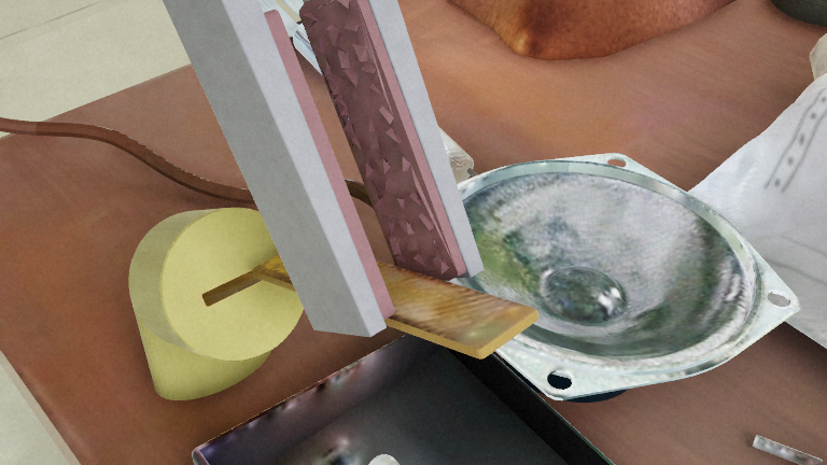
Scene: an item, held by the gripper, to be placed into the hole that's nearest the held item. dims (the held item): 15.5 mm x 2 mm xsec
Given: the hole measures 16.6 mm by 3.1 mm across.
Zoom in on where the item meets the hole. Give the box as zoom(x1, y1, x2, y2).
zoom(160, 100, 450, 390)
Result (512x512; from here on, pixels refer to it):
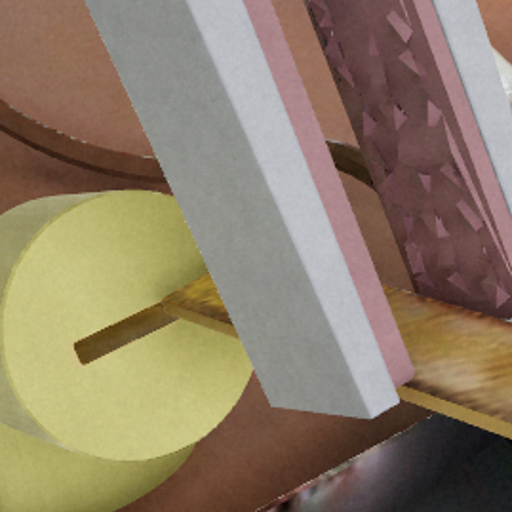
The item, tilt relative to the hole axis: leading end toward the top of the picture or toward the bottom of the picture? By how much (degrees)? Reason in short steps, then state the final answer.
Leading end at x=209, y=276
50 mm back along its center line: x=461, y=358
If it were straight, that would be at x=402, y=286
The difference has a component of 65.7 px toward the bottom of the picture
At about 10.13 px/mm, that's 65.7 / 10.13 = 6.5 mm
Its tail end leans asin(6.5 / 50) = 7° that way, so its leading end points toward the top of the picture
=> 7° up
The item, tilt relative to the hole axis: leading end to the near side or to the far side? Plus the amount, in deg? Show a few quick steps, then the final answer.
If it were straight, the item would be seen about 22° from end-on
It's seen about 32° from end-on
Its tail end leans 32 - 22 = 10° to the far side, so its leading end points to the near side
=> 10° to the near side
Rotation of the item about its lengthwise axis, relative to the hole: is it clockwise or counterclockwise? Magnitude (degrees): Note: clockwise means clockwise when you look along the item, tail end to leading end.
1° counterclockwise
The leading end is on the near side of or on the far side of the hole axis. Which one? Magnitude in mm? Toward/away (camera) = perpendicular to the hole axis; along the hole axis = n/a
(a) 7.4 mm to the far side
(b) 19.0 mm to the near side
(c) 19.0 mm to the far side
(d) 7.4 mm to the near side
a
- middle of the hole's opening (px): x=137, y=326
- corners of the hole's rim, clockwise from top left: x=71, y=343, x=190, y=287, x=199, y=309, x=81, y=366
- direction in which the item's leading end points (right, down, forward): [-0.62, -0.14, 0.77]
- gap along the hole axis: 3.5 mm
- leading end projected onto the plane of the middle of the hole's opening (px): x=198, y=276
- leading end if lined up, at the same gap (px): x=146, y=327
